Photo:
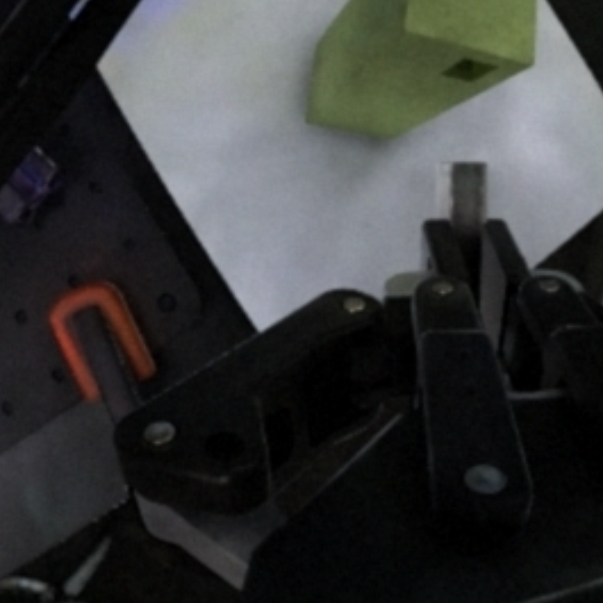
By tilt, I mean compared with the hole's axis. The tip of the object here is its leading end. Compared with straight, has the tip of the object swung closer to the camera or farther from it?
closer

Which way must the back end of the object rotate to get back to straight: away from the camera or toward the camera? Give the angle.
Toward the camera, 10°

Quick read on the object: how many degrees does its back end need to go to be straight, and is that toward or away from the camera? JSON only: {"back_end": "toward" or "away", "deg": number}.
{"back_end": "toward", "deg": 10}

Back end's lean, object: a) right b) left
a

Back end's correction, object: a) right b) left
b
